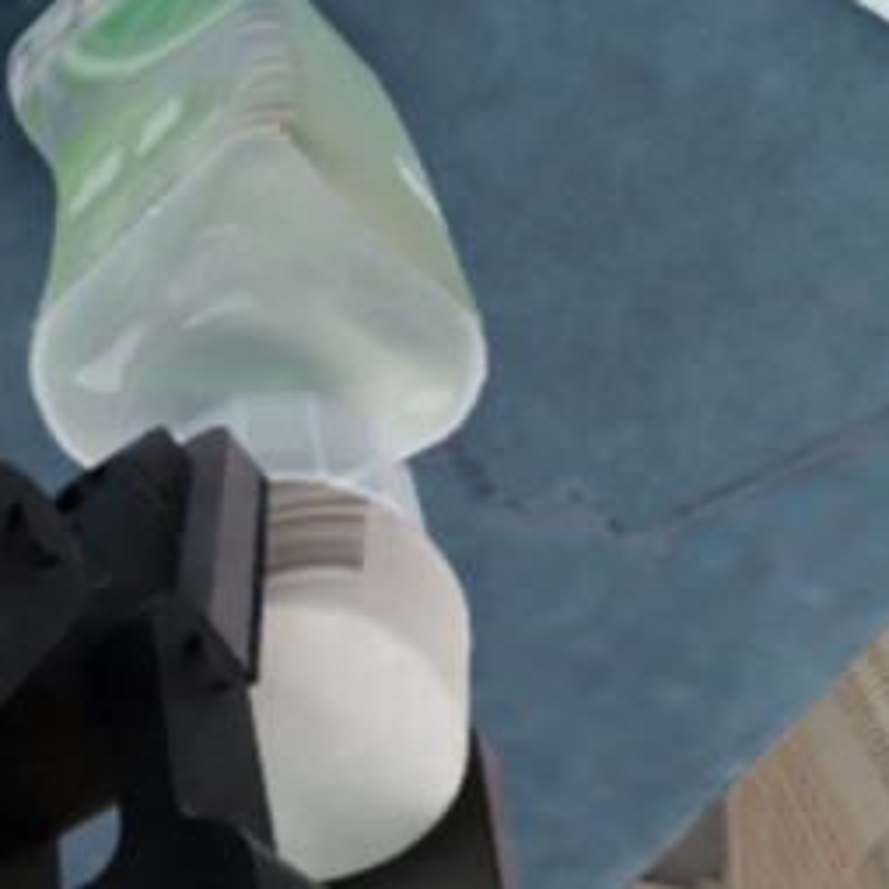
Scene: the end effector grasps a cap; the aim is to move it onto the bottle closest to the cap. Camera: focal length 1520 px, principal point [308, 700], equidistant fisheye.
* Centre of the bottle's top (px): [286, 591]
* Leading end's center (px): [290, 634]
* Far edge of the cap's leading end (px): [305, 769]
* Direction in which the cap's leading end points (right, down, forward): [0.07, -0.62, 0.78]
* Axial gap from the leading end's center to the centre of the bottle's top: 7.0 mm
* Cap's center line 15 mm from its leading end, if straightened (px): [302, 730]
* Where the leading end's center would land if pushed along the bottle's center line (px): [285, 593]
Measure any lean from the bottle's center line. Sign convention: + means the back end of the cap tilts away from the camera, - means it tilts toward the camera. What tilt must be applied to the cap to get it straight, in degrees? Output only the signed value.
+5
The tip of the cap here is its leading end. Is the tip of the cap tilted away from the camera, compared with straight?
Yes
